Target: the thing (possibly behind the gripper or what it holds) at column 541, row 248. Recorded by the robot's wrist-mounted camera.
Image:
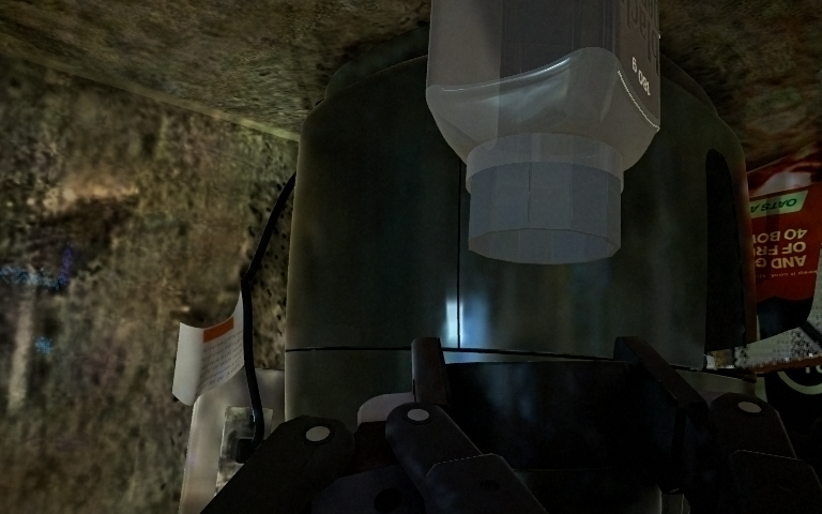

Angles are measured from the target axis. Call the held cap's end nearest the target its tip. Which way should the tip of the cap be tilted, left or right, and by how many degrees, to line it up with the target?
Right, 5 degrees

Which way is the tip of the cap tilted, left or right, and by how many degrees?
Left, 5 degrees

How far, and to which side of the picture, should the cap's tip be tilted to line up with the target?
5° to the right

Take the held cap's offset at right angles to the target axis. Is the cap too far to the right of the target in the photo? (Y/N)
N

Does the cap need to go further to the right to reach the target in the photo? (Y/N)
Y

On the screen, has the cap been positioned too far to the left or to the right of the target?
It has been positioned too far to the left.

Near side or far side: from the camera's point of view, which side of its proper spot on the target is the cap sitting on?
Near side

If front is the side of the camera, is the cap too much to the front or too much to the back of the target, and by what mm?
Too much to the front, 11.6 mm.
